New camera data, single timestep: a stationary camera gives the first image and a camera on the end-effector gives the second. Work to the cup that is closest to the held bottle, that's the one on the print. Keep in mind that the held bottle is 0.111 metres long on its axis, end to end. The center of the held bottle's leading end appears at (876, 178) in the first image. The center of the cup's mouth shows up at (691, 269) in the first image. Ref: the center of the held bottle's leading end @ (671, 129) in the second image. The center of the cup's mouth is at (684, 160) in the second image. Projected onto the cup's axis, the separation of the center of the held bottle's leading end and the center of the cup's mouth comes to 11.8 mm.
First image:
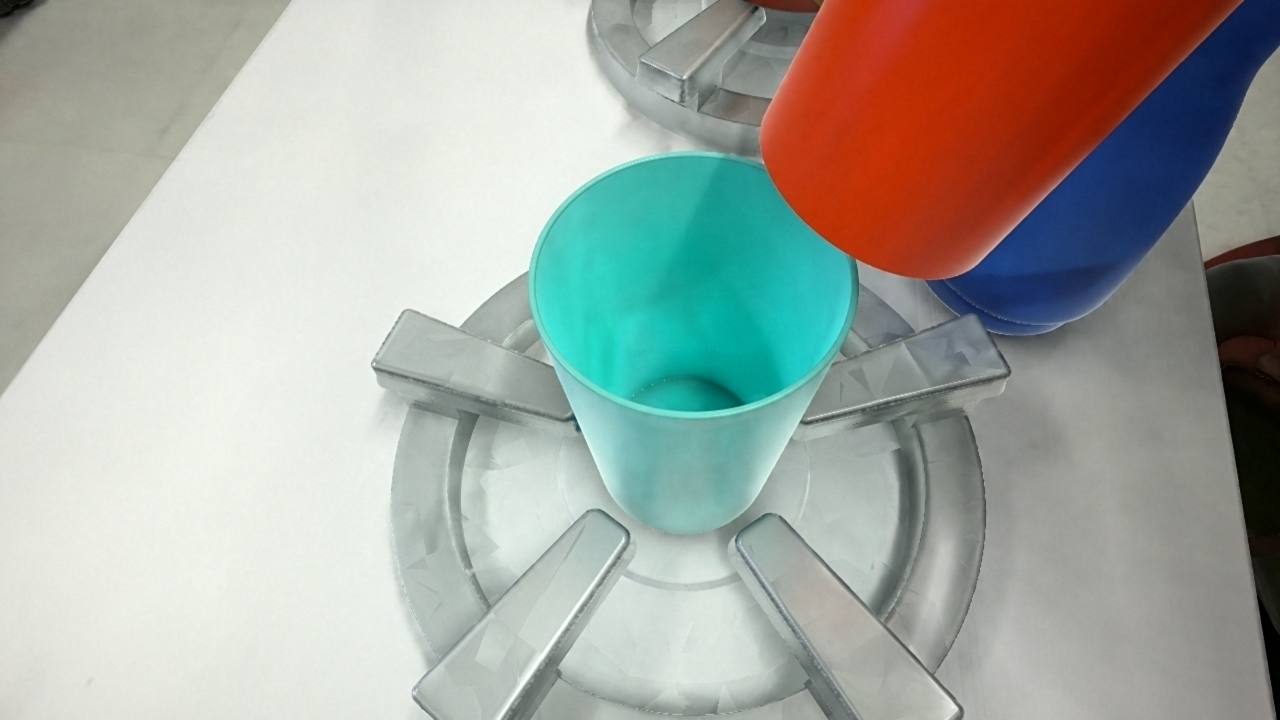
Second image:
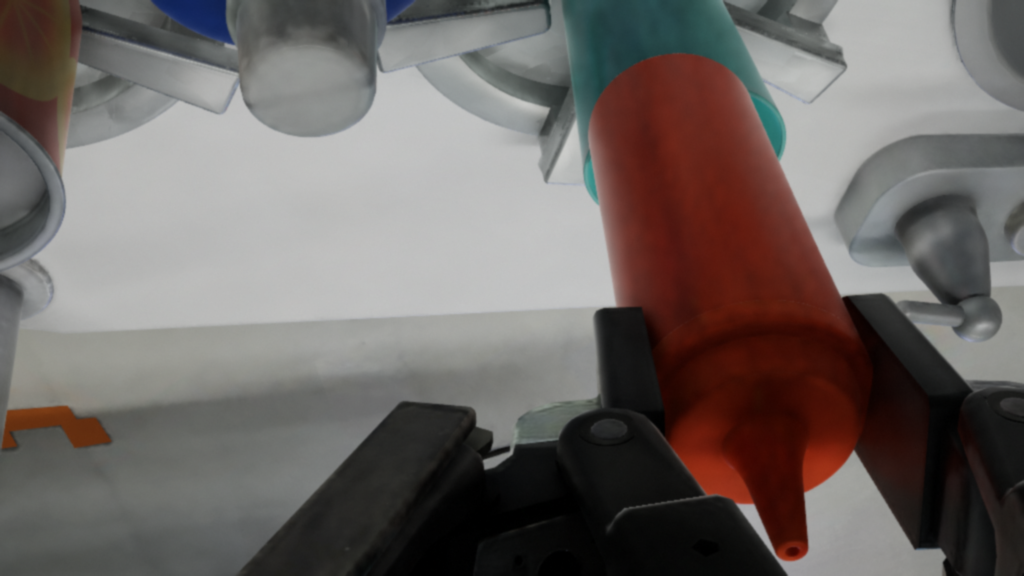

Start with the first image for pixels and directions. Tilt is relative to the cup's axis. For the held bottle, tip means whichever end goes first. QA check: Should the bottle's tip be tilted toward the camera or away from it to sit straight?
The tip should be tilted 8° away from the camera.
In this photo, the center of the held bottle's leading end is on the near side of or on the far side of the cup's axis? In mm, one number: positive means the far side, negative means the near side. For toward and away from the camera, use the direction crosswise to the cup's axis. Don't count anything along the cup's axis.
11.5
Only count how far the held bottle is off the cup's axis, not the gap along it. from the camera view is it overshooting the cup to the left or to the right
to the right
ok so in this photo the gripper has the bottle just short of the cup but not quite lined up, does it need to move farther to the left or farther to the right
farther to the left
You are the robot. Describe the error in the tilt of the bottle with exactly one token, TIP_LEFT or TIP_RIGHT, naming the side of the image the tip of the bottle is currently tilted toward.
TIP_LEFT
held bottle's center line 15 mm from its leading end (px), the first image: (945, 86)
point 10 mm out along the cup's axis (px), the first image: (693, 224)
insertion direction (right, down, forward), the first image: [0.03, 0.50, 0.87]
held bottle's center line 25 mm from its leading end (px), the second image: (690, 192)
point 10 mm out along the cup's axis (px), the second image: (694, 193)
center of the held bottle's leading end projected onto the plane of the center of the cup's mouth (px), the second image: (659, 90)
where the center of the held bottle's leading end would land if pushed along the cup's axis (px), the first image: (857, 234)
